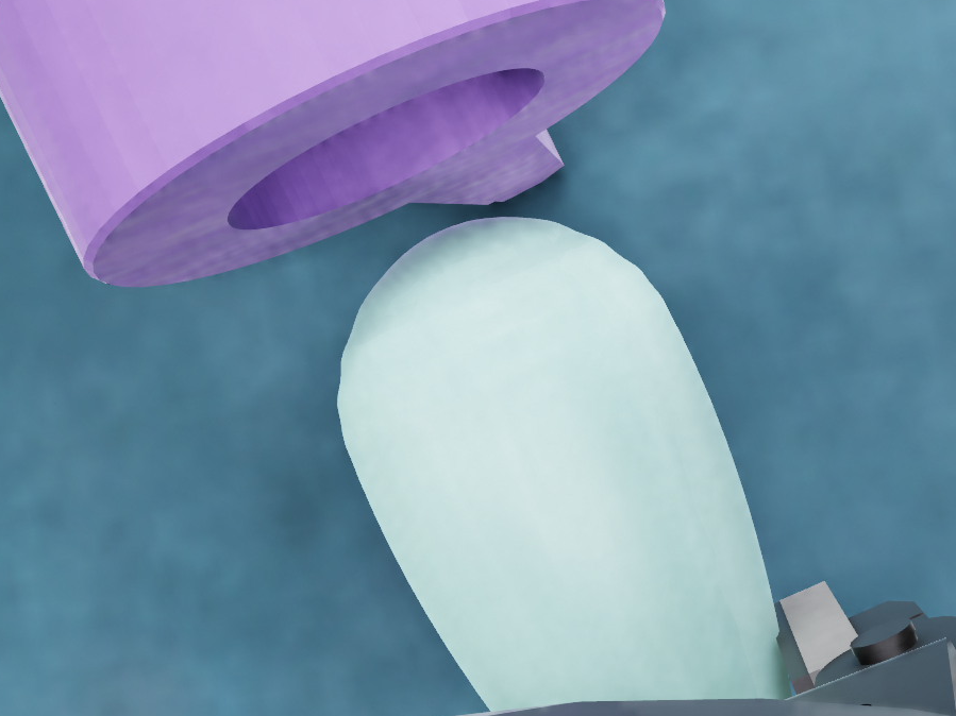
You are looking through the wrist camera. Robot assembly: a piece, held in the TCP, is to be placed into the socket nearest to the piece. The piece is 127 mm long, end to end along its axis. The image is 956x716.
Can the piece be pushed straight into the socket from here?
Not yet. Swing the piece's tail end 6.0° towards the camera, pivoting on its leading end. Shift the piece 1 mm left and 4 mm away from the camera. Then push it straight in.

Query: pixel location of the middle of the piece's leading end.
[440, 230]

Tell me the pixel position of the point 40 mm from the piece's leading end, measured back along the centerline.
[623, 621]

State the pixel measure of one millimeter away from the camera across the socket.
2.3

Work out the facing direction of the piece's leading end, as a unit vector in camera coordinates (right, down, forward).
[-0.41, -0.91, -0.09]

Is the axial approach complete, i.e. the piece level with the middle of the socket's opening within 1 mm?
No

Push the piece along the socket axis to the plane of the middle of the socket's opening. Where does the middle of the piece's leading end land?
[395, 137]

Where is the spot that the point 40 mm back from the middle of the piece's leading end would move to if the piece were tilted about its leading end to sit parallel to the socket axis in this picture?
[634, 625]
